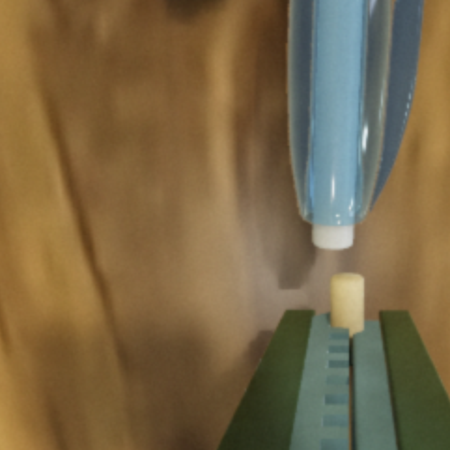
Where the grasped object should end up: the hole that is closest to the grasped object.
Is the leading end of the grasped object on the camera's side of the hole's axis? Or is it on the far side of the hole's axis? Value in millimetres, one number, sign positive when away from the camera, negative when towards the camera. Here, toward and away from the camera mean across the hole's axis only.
-2.2
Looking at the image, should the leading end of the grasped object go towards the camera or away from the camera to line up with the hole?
Away
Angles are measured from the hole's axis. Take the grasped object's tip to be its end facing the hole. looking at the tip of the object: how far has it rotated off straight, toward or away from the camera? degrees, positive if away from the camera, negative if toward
+6.0°
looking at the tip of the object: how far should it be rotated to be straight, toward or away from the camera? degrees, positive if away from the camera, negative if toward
-6.0°
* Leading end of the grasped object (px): [347, 276]
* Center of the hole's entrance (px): [332, 243]
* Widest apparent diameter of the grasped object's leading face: 34 px
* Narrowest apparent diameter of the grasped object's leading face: 8 px
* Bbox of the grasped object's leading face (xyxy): [330, 272, 364, 280]
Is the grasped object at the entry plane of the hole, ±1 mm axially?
No
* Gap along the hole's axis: 2.9 mm
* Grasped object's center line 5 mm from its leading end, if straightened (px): [345, 320]
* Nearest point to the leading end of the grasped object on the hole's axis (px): [332, 269]
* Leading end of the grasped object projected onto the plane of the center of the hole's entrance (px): [347, 249]
